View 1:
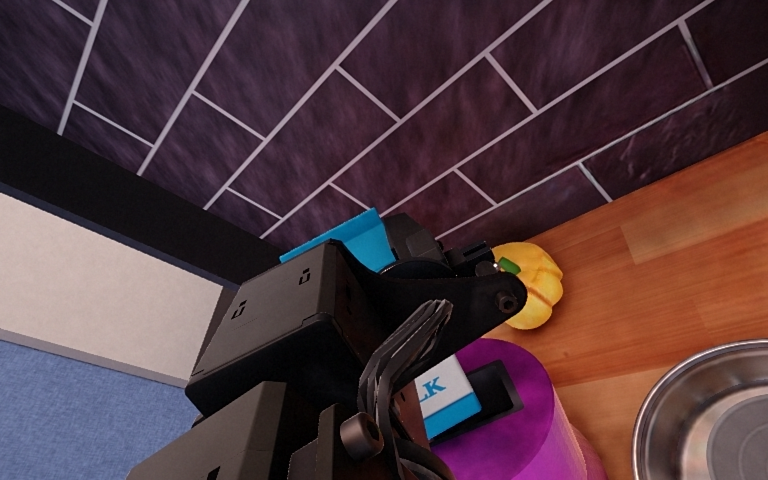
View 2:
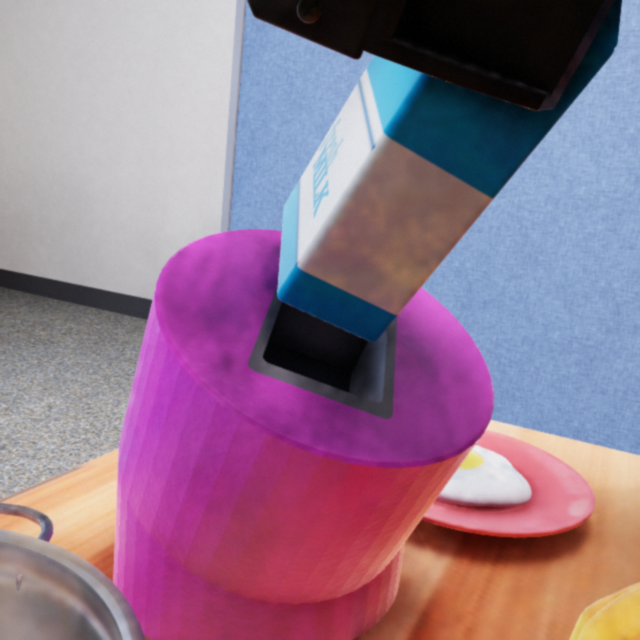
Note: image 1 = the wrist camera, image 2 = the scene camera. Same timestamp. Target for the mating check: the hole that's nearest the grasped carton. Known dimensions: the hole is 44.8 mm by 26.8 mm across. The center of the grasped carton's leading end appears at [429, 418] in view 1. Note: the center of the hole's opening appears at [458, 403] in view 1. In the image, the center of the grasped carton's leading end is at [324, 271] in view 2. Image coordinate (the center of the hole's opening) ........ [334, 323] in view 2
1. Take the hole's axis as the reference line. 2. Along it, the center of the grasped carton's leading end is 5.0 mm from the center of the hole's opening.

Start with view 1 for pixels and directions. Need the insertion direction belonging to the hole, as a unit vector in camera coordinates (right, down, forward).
[0.45, 0.82, 0.36]
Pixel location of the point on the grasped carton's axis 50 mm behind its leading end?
[377, 324]
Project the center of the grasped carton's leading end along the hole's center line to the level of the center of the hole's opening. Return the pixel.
[434, 425]
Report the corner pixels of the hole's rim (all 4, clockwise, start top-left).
[410, 400], [494, 364], [514, 407], [418, 447]
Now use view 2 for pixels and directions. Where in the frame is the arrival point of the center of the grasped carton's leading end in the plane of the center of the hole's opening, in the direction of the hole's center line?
[317, 287]
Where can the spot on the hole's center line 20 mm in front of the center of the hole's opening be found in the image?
[366, 254]
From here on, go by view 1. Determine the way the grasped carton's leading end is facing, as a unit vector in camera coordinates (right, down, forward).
[0.46, 0.87, 0.18]
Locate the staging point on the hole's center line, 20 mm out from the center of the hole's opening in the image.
[440, 373]
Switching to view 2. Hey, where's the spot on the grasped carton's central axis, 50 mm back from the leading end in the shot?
[446, 94]
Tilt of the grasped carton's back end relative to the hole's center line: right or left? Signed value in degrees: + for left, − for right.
-11
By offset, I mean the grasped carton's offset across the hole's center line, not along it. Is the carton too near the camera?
No
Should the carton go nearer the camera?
Yes
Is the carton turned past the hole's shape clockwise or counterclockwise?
counterclockwise
